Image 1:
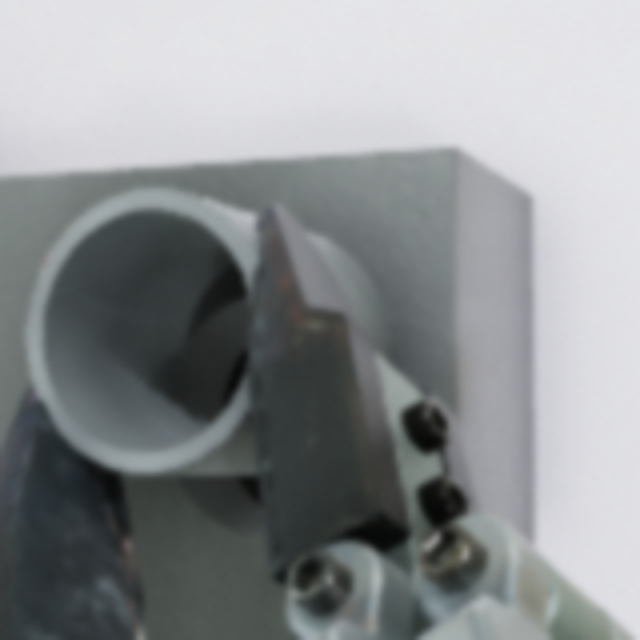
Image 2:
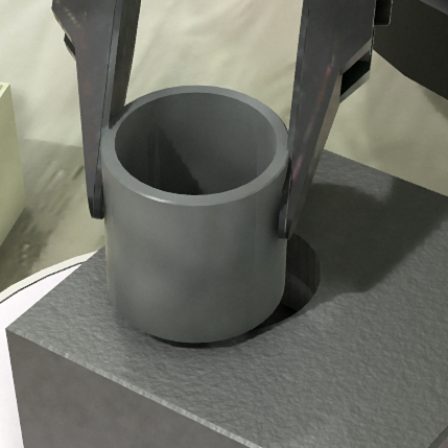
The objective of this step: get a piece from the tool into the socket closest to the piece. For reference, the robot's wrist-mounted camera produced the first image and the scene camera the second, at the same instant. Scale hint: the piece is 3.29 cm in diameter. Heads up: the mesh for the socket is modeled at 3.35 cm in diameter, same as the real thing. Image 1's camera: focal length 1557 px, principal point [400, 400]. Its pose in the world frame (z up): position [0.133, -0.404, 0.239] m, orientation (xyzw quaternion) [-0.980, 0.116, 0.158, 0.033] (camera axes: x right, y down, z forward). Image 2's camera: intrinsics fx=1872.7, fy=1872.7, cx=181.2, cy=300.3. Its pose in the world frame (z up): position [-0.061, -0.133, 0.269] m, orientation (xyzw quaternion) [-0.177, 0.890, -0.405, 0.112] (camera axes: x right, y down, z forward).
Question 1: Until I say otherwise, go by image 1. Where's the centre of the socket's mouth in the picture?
[273, 416]
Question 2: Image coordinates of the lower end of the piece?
[276, 352]
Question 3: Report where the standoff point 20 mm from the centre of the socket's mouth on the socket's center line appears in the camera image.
[209, 413]
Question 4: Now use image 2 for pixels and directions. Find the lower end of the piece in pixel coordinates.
[195, 280]
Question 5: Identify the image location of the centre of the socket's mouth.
[231, 273]
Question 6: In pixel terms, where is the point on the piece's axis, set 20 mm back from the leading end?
[195, 199]
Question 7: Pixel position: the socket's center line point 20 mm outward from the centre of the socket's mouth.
[227, 188]
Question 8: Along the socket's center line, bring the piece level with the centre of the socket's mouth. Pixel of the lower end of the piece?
[196, 294]
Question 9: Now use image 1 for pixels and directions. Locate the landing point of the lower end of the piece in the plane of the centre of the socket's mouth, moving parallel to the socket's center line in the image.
[286, 353]
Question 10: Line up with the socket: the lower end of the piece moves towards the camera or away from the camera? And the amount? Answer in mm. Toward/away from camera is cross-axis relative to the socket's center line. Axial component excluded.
1 mm away
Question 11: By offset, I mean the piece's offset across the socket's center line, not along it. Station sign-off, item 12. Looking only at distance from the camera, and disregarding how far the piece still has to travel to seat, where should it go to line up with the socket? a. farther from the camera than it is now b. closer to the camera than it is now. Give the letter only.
a
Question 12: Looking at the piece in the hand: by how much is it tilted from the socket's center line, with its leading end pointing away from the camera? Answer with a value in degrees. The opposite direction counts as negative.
-4
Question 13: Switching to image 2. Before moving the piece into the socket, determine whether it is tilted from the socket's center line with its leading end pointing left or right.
Left
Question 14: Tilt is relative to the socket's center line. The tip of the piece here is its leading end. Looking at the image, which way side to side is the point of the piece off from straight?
Left
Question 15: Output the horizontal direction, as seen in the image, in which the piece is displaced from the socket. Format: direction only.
left
